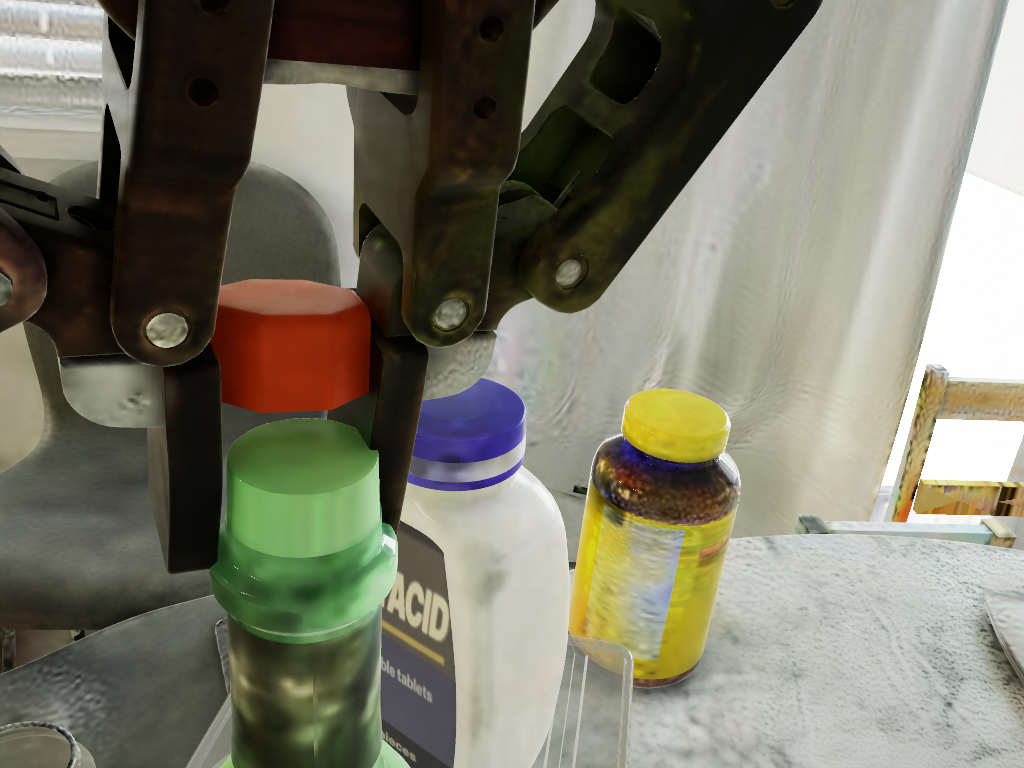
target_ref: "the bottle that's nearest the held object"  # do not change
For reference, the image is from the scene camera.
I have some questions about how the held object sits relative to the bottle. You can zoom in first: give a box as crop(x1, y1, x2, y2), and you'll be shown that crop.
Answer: crop(120, 290, 490, 660)
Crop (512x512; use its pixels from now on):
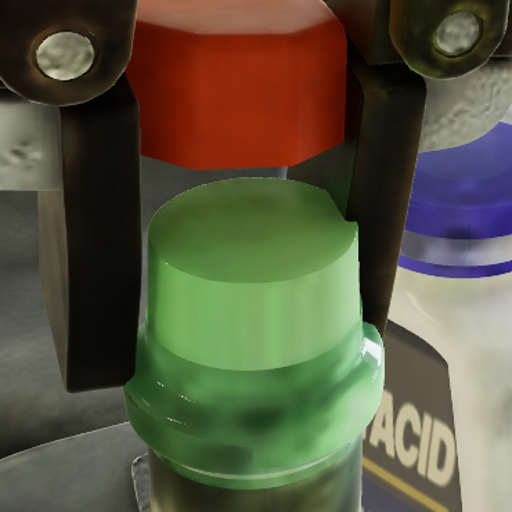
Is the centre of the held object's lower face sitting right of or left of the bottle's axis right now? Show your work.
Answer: Bottom at [228, 130], bottle at [254, 225]
Gap along the axis ≈ 8.1 mm
Pushed straight on, it lands at [230, 195]
Its miss has a component of 23.6 px left
Scale that way ≈ 9.49 px/mm
Offset = 23.6 / 9.49 = 2.5 mm
So: Left
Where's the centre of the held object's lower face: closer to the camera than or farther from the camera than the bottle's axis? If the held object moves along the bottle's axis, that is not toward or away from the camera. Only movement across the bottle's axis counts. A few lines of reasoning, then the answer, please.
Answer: Bottom at [228, 130], bottle at [254, 225]
Gap along the axis ≈ 8.1 mm
Pushed straight on, it lands at [230, 195]
Its miss has a component of 31.2 px farther from the camera
Scale that way ≈ 4.71 px/mm
Offset = 31.2 / 4.71 = 6.6 mm
So: Farther
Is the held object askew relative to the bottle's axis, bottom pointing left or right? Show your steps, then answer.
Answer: Bottom at [228, 130]
10 mm back along its center line: [228, 40]
If it were straight, that would be at [225, 44]
The difference has a component of 2.8 px right
At about 9.86 px/mm, that's 2.8 / 9.86 = 0.3 mm
Its upper end leans asin(0.3 / 10) = 2° that way, so its bottom points left
So: Left
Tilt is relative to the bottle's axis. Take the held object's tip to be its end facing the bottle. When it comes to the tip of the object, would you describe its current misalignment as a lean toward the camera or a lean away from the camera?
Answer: Toward
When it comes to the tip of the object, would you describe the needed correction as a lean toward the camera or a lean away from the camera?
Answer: Away
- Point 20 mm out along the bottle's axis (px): [251, 53]
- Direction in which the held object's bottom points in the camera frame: [-0.08, 0.94, 0.32]
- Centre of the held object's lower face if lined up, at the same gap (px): [253, 158]
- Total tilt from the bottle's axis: 8°
